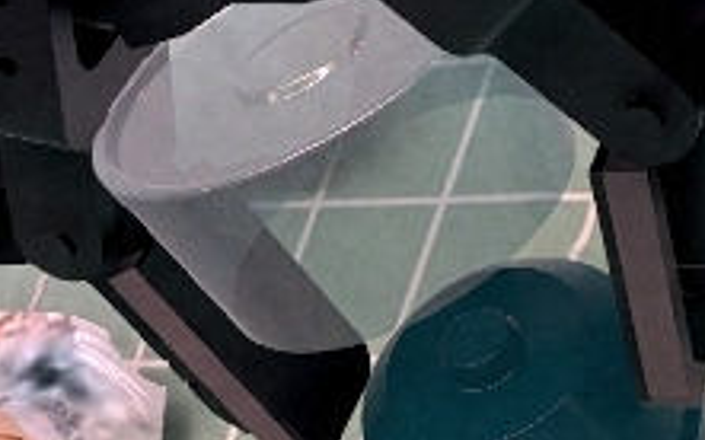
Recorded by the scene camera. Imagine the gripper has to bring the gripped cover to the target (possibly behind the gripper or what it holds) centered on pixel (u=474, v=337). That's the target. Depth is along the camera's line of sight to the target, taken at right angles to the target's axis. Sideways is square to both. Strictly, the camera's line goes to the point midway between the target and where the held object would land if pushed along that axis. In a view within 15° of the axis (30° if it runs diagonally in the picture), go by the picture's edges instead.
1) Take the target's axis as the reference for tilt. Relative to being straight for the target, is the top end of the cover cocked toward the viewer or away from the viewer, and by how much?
Away from the viewer, 15°
